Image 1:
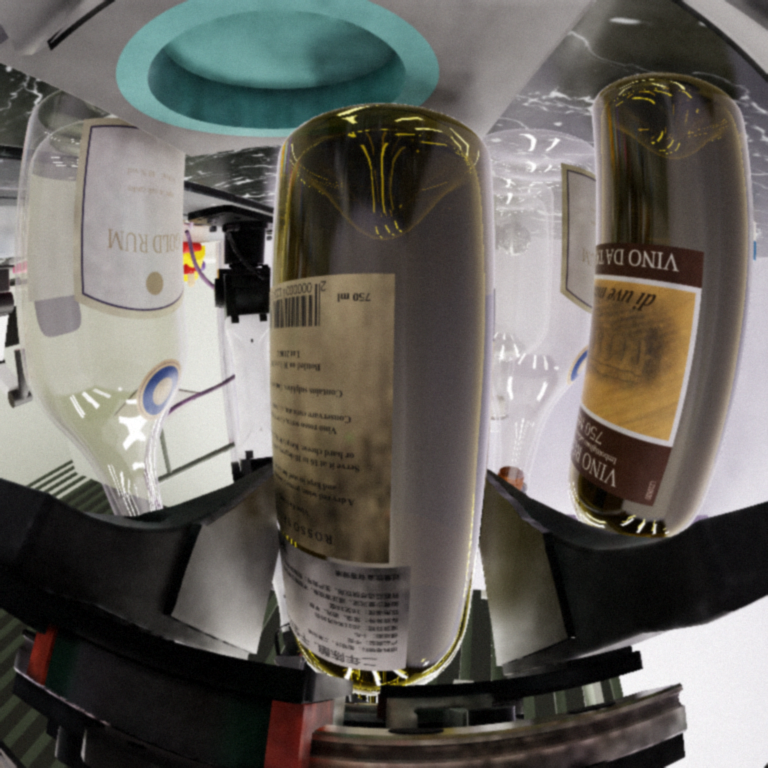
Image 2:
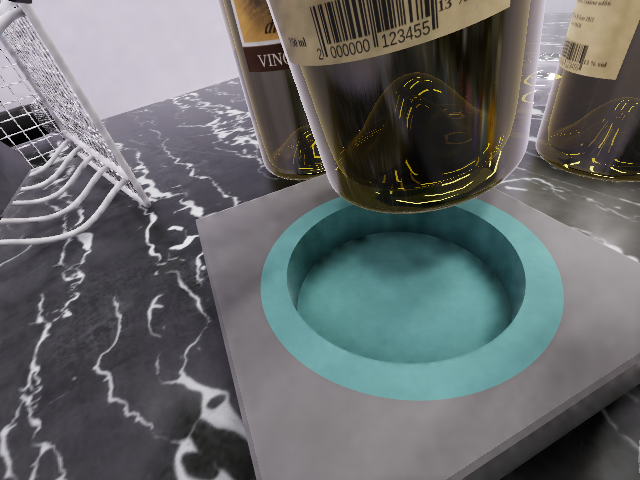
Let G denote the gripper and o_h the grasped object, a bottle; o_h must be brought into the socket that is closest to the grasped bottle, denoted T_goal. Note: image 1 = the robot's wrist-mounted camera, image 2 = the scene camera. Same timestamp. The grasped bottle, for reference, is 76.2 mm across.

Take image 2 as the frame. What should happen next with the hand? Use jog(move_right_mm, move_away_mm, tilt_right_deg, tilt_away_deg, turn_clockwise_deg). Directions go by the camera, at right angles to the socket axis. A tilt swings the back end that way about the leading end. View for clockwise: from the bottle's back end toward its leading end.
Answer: jog(-7.1, -46.2, 8, 6, 0)
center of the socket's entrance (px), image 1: (275, 84)
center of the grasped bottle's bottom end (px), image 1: (384, 155)
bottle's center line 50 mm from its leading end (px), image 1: (382, 285)
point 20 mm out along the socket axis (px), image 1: (271, 142)
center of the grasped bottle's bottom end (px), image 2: (418, 157)
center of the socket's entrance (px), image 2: (396, 259)
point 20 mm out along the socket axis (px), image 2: (396, 211)
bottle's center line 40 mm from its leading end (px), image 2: (405, 55)
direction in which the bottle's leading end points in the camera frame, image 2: [0.31, 0.69, 0.66]
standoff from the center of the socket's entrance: 14.5 mm
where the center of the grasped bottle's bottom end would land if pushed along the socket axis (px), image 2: (416, 187)
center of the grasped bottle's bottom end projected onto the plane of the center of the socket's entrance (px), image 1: (385, 120)
